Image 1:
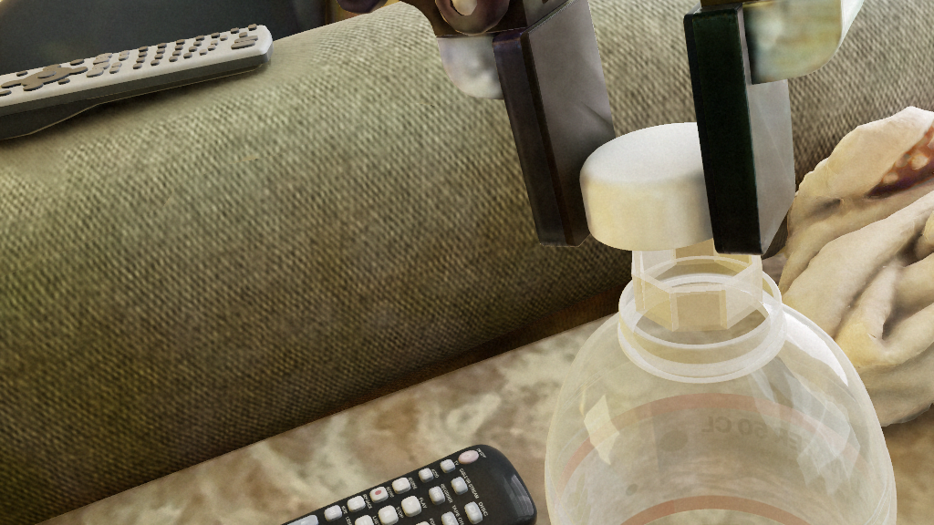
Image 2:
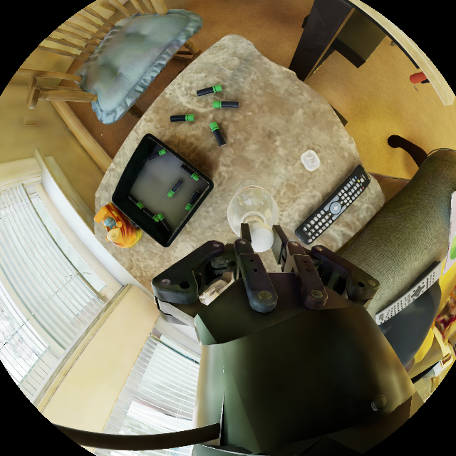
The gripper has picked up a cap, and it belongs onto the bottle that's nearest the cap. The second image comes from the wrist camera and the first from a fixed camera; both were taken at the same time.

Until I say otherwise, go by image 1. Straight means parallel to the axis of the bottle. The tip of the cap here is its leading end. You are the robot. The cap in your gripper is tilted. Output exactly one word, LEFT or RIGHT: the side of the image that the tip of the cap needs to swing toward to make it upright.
LEFT
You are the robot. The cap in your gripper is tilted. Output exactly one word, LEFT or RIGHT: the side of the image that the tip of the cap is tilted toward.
RIGHT
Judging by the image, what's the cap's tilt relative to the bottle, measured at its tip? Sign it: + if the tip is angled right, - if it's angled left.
4.1°
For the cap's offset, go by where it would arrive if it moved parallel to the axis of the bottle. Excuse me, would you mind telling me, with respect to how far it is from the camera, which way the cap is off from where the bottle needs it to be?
Too far from the camera
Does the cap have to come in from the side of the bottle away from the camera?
Yes
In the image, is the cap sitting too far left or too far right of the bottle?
Left
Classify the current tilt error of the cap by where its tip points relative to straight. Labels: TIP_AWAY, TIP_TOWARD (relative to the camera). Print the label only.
TIP_TOWARD
